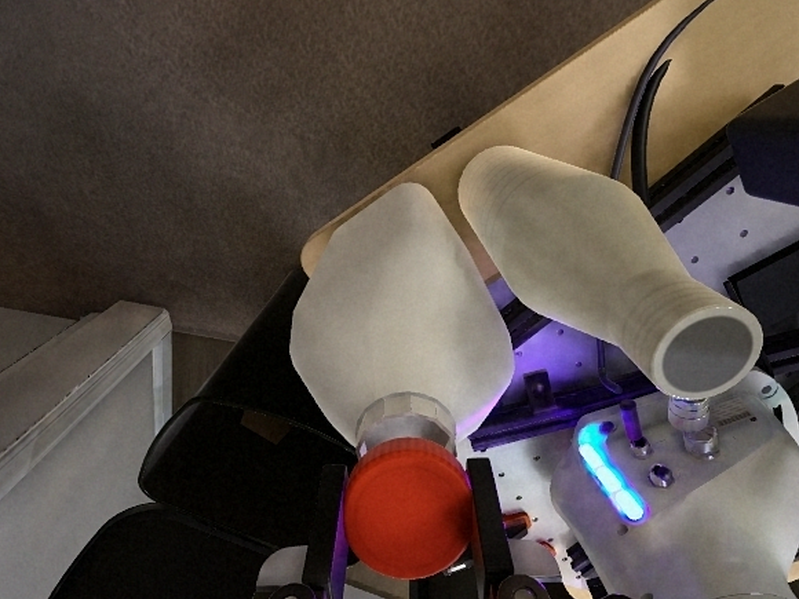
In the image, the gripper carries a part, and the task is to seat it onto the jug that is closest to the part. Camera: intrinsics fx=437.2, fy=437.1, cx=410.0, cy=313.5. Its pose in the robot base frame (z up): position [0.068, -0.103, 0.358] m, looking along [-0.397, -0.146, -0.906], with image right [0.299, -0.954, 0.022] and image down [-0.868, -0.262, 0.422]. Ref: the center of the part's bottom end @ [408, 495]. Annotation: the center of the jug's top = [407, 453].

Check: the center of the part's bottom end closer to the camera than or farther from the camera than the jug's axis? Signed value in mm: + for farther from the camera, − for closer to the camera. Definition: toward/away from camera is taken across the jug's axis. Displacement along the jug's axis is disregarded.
6.9

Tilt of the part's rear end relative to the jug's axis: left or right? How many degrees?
left, 1°

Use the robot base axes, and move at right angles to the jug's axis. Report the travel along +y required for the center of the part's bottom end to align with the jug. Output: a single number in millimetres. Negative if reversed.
2.3

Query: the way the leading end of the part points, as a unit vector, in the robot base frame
[-0.31, -0.12, -0.94]

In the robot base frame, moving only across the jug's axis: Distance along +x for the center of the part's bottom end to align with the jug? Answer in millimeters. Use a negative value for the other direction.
6.5

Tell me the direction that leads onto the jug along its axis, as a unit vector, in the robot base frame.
[0.00, 0.00, -1.00]

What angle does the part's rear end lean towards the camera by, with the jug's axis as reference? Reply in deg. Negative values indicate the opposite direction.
20

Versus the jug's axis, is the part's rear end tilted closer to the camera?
yes
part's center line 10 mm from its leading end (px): [408, 512]
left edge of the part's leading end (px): [346, 496]
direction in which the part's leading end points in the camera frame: [0.00, -0.09, 1.00]
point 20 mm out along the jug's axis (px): [408, 501]
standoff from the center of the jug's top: 11.5 mm
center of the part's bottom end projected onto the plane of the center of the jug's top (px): [408, 468]
